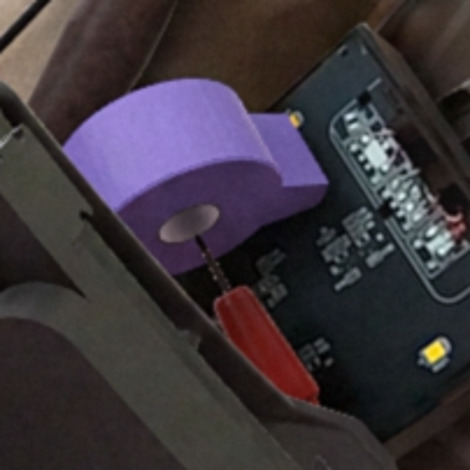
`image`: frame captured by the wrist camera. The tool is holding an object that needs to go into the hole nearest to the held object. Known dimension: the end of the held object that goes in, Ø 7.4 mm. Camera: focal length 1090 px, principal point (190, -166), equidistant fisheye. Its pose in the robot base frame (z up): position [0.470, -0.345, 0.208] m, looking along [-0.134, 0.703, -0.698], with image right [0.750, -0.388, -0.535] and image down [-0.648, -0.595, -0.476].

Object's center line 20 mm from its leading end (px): (248, 327)

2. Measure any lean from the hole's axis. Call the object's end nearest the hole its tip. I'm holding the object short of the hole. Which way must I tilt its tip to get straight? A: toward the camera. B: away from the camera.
B

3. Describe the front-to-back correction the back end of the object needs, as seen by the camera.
Leaning toward the camera

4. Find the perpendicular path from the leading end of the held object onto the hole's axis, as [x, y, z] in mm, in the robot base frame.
[0.6, 0.0, 1.8]
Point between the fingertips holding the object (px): (338, 456)
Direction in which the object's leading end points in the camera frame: [-0.47, -0.74, 0.48]

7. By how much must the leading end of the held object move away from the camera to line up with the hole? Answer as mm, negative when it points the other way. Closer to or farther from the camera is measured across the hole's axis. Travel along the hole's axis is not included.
-2

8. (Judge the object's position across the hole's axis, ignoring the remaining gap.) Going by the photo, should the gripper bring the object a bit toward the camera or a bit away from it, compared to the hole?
A bit toward the camera, 2 mm.
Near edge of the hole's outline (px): (183, 211)

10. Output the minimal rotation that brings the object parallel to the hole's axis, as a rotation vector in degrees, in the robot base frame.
[-15, 0, 4]
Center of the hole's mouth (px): (189, 224)

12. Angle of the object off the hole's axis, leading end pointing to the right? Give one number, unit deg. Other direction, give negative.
-3
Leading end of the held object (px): (194, 232)
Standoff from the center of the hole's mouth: 1 mm

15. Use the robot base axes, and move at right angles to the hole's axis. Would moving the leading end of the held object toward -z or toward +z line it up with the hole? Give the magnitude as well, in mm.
2 mm +z
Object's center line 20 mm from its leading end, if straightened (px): (240, 323)
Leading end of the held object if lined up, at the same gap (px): (191, 228)
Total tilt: 16°
